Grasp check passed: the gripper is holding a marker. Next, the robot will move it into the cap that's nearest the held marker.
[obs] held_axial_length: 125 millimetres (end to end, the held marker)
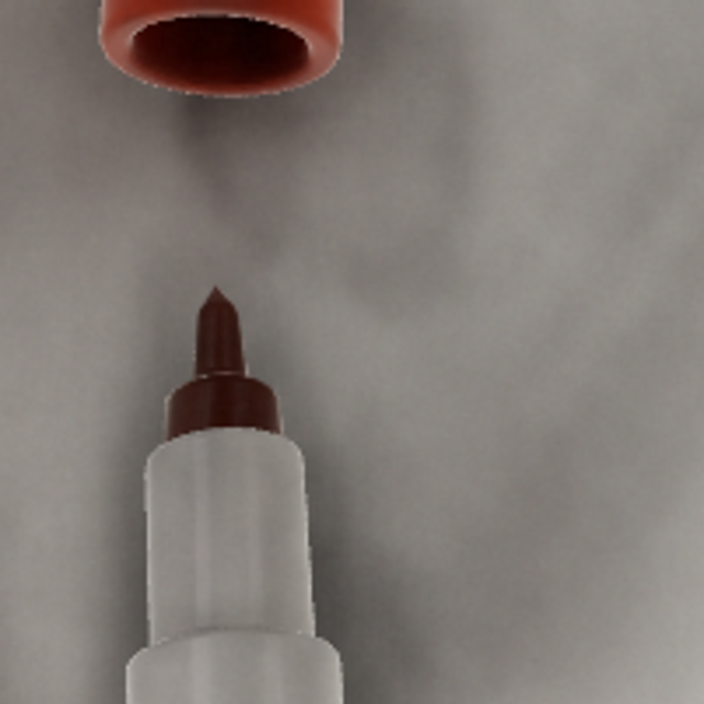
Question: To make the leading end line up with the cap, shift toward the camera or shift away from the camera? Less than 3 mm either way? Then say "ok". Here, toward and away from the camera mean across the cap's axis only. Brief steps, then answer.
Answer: Leading end at (216, 284), cap at (220, 54)
Gap along the axis ≈ 14.3 mm
Pushed straight in, it lands at (225, 51)
Its miss has a component of 2.7 px toward the camera
Scale that way ≈ 5.76 px/mm
Offset = 2.7 / 5.76 = 0.5 mm
=> ok
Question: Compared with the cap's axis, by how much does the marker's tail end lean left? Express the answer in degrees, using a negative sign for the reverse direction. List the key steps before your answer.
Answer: Leading end at (216, 284)
20 mm back along its center line: (229, 574)
If it were straight, that would be at (204, 589)
The difference has a component of 23.7 px right
At about 14.05 px/mm, that's 23.7 / 14.05 = 1.7 mm
Its tail end leans asin(1.7 / 20) = 5° that way, so its leading end points left
=> -5
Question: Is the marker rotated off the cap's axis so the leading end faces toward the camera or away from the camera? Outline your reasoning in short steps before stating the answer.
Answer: If it were straight, the marker would be seen about 76° from end-on
It's seen about 63° from end-on
Its tail end leans 76 - 63 = 13° toward the camera, so its leading end points away from the camera
=> away
